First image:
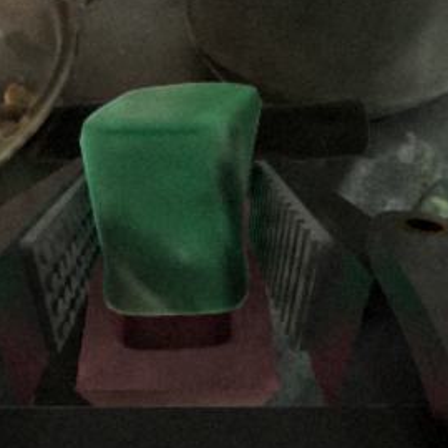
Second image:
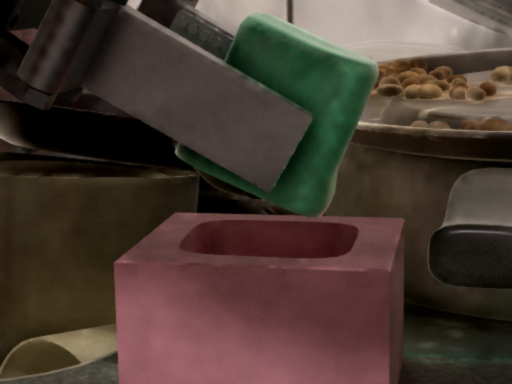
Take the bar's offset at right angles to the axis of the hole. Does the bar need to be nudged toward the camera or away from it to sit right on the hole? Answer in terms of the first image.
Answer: Away from it

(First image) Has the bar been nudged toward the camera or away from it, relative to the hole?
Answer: Toward it

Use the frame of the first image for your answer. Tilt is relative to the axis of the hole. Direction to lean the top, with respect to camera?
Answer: Toward the camera.

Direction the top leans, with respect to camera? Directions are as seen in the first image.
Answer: Away from the camera.
